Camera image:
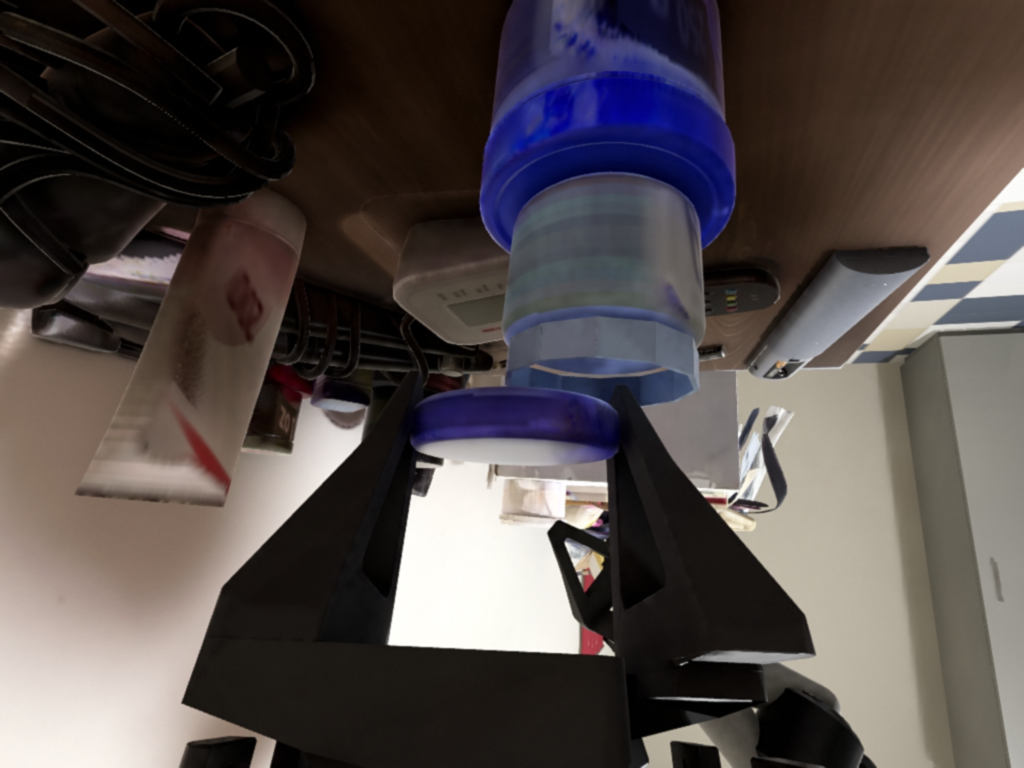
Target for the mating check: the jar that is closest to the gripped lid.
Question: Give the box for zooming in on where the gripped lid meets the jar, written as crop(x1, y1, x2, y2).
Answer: crop(300, 210, 790, 700)
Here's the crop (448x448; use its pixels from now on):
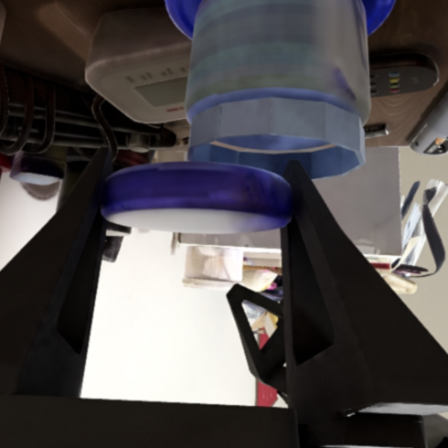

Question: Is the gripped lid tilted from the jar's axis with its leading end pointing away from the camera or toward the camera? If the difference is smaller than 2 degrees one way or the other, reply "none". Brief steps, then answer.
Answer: Leading end at (199, 183)
10 mm back along its center line: (197, 213)
If it were straight, that would be at (196, 213)
The difference has a component of 0.1 px toward the camera
At about 0.51 px/mm, that's 0.1 / 0.51 = 0.2 mm
Its back end leans asin(0.2 / 10) = 1° that way, so its leading end points away from the camera
Answer: none

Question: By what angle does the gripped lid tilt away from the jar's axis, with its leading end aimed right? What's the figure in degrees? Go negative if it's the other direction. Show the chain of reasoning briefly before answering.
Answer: Leading end at (199, 183)
10 mm back along its center line: (197, 213)
If it were straight, that would be at (196, 213)
The difference has a component of 1.1 px right
At about 3.13 px/mm, that's 1.1 / 3.13 = 0.4 mm
Its back end leans asin(0.4 / 10) = 2° that way, so its leading end points left
Answer: -2

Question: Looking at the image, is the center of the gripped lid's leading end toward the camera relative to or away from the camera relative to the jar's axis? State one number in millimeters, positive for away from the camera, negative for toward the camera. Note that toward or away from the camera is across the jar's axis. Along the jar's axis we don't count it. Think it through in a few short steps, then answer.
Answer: Leading end at (199, 183), jar at (272, 162)
Gap along the axis ≈ 6.6 mm
Pushed straight on, it lands at (200, 163)
Its miss has a component of 5.6 px away from the camera
Scale that way ≈ 0.81 px/mm
Offset = 5.6 / 0.81 = 6.9 mm
Answer: 6.9

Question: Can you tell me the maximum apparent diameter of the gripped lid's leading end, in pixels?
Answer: 182 px

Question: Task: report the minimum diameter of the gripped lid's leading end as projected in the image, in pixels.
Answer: 42 px

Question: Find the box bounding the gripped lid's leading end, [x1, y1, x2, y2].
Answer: [109, 158, 290, 200]
